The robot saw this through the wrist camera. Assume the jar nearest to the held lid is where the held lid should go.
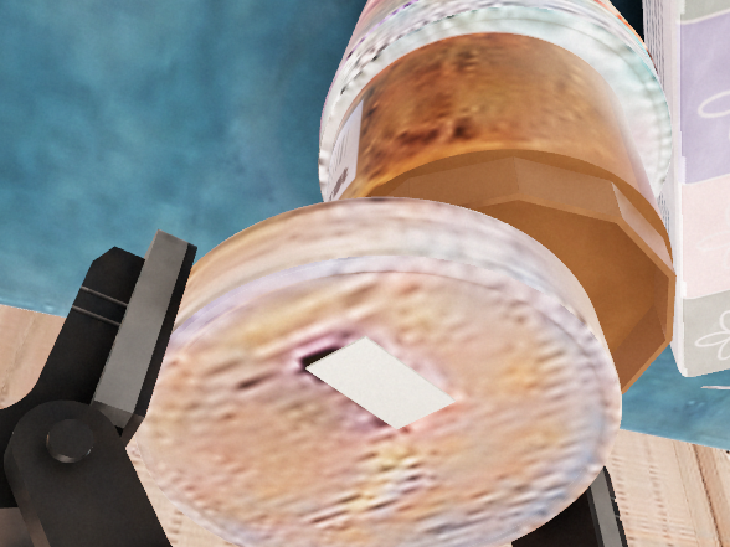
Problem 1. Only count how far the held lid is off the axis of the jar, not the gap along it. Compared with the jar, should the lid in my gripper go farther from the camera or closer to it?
It should go farther from the camera.
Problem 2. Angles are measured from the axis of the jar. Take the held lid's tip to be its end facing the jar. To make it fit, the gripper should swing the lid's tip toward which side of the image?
Right
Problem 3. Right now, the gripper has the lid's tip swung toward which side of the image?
Left
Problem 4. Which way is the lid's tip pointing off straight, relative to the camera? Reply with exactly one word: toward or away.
away
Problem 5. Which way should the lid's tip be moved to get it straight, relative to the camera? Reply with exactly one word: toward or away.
toward
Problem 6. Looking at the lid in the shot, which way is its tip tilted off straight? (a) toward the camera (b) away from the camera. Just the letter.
b
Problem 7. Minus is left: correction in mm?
23.7 mm
